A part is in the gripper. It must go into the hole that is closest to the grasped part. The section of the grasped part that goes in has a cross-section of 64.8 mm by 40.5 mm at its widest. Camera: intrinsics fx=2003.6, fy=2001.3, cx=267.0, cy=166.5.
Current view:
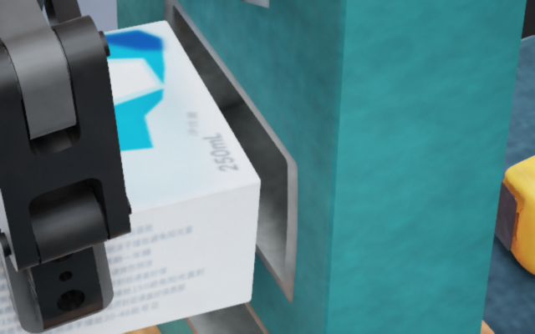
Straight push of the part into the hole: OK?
No. Swing the part's tail end 5 degrees down in the image, pivoting on its leading end. Move the part 2.3 mm up in the image. Then slide it straight in.
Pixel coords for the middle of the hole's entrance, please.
(227,141)
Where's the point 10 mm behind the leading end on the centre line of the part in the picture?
(171,165)
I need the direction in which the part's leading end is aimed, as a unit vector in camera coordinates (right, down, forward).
[0.92, -0.21, 0.32]
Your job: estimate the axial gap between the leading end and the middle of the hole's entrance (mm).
5.7
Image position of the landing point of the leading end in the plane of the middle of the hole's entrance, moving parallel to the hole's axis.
(230,149)
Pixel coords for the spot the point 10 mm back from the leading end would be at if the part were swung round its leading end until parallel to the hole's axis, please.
(172,168)
